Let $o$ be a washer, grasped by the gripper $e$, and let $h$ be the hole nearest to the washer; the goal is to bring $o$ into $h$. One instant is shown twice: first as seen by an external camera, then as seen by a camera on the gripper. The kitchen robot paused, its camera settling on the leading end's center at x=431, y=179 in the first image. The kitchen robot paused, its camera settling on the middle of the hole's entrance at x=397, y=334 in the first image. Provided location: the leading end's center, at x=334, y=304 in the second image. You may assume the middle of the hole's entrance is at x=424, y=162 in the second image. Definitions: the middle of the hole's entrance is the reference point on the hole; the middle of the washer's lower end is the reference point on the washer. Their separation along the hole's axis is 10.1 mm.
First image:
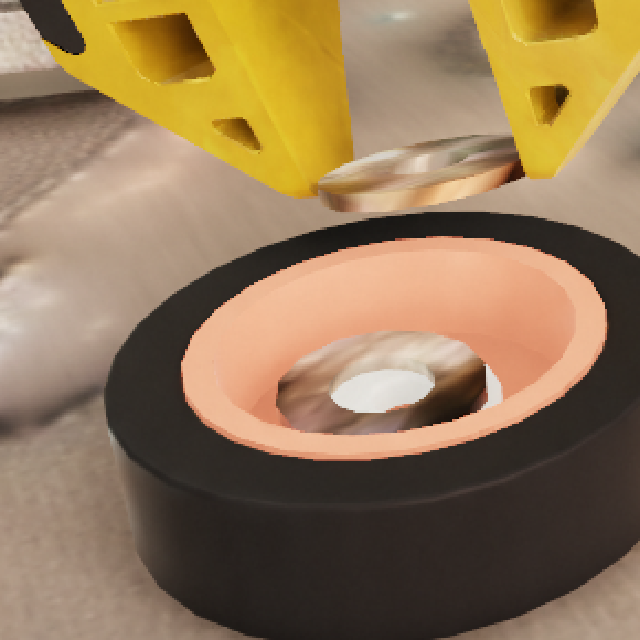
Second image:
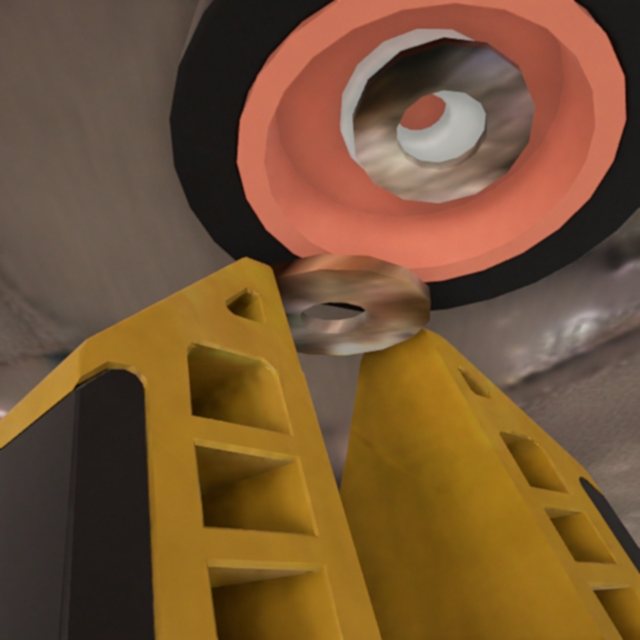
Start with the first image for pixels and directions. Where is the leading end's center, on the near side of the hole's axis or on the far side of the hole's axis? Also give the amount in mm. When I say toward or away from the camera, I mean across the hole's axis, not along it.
Far side, 22.0 mm
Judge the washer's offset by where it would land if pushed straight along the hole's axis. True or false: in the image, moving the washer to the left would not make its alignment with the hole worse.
True
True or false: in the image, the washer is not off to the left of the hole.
True
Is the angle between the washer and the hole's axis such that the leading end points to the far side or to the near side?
Near side
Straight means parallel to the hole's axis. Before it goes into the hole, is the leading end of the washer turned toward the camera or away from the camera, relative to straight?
toward
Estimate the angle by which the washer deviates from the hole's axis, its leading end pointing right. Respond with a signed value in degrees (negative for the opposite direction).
5
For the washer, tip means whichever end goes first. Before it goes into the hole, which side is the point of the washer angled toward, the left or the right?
It's angled toward the right.
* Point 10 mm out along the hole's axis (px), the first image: x=388, y=263
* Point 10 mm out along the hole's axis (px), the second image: x=432, y=207
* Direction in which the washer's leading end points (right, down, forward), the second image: [-0.02, -0.90, 0.43]
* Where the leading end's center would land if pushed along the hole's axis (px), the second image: x=333, y=259
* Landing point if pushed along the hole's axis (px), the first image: x=438, y=246
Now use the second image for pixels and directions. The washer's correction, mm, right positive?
15.1 mm
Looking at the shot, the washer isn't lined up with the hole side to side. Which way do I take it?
Right
